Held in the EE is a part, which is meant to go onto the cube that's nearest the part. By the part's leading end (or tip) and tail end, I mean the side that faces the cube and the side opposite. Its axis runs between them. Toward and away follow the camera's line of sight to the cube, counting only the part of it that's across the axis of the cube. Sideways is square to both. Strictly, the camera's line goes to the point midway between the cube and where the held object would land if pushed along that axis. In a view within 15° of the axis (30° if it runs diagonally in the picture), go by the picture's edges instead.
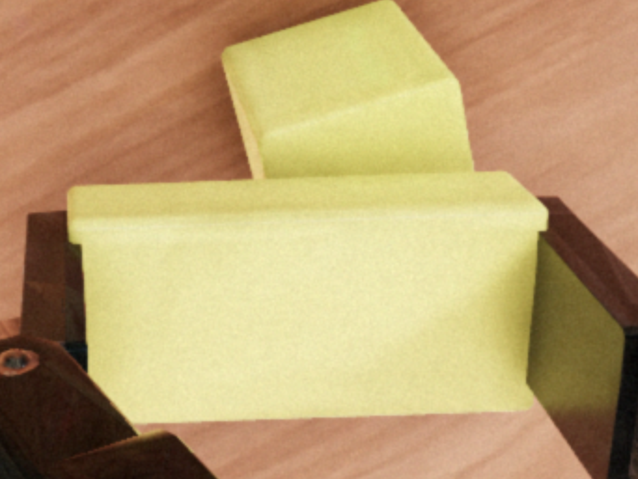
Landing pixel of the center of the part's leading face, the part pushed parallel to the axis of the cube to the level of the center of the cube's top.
[276, 247]

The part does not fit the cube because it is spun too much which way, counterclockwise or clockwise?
clockwise

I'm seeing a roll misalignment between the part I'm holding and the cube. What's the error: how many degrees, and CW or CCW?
16.3° CW

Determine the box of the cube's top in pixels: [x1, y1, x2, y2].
[251, 74, 493, 301]

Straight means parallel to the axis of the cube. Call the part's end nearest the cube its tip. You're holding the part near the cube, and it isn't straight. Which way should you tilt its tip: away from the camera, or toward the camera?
toward

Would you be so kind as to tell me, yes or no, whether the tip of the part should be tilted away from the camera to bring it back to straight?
No

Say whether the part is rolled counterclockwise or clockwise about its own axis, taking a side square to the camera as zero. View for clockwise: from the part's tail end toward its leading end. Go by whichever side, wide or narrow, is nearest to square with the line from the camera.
clockwise

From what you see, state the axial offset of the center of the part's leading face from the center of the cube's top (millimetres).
6.5 mm

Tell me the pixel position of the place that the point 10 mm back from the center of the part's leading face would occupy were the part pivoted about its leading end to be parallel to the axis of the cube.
[302, 317]

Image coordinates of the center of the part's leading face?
[286, 273]

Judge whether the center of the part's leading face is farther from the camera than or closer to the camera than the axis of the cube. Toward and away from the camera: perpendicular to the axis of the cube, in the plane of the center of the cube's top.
farther

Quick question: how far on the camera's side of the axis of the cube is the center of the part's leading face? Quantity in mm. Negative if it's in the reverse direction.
-2.0

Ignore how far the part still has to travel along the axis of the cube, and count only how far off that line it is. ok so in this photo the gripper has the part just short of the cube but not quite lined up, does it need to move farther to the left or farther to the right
farther to the right

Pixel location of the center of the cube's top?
[376, 193]

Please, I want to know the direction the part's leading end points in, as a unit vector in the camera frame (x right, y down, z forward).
[-0.02, -0.25, 0.97]

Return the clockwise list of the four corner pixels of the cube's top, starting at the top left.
[251, 137], [460, 74], [493, 245], [298, 301]
